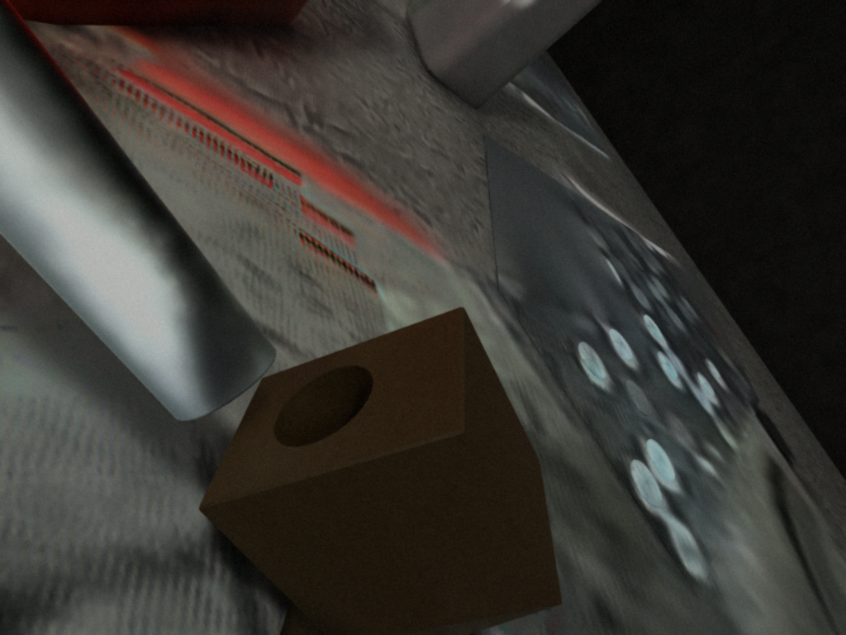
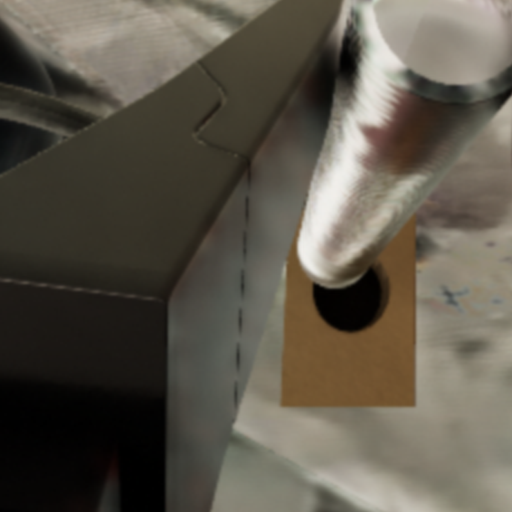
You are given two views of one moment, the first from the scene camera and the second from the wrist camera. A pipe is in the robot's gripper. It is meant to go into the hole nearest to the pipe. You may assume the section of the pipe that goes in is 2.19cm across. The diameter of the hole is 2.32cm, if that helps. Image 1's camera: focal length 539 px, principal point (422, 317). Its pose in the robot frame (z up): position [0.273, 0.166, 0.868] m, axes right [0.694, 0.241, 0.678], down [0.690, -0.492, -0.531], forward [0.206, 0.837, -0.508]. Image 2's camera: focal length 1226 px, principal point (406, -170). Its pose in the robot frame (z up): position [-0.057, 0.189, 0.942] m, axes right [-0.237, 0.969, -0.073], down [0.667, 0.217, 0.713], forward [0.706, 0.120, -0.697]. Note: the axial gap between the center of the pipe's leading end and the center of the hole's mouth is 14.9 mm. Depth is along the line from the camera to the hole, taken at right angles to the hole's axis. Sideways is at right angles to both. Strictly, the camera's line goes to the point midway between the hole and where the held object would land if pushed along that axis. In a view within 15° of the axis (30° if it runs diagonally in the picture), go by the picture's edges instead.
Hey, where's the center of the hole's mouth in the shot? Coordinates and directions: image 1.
(323, 403)
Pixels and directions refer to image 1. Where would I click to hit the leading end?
(229, 384)
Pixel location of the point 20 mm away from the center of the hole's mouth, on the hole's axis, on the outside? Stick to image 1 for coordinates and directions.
(269, 329)
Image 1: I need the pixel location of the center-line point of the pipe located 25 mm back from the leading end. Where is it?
(139, 279)
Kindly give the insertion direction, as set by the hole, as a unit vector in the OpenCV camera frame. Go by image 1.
[0.42, 0.78, 0.47]
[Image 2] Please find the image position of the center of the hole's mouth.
(351, 289)
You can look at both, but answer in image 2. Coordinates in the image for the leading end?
(335, 247)
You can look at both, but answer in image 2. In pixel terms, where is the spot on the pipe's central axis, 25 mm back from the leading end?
(340, 238)
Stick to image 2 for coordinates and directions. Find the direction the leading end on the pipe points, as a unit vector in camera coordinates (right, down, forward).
[-0.10, 0.41, 0.90]
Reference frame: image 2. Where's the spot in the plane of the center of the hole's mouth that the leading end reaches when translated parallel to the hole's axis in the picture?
(333, 251)
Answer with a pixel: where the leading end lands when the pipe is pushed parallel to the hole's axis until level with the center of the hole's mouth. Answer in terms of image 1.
(272, 436)
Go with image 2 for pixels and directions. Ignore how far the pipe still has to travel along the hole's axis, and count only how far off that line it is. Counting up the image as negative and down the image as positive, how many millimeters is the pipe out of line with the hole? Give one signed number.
-10.8 mm
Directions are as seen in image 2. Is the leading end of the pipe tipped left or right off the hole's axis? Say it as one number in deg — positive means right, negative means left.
-1
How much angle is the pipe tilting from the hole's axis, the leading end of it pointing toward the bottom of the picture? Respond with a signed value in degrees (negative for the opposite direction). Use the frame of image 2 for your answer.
+2
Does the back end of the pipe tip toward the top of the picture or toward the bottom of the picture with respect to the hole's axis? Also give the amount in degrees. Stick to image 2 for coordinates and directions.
2° up
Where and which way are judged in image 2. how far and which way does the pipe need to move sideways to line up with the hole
5.5 mm right
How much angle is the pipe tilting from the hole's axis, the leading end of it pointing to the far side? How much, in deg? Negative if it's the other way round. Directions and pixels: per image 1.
-2
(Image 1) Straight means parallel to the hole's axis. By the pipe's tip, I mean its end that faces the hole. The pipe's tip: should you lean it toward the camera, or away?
away
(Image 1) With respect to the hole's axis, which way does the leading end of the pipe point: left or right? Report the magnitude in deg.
1° right
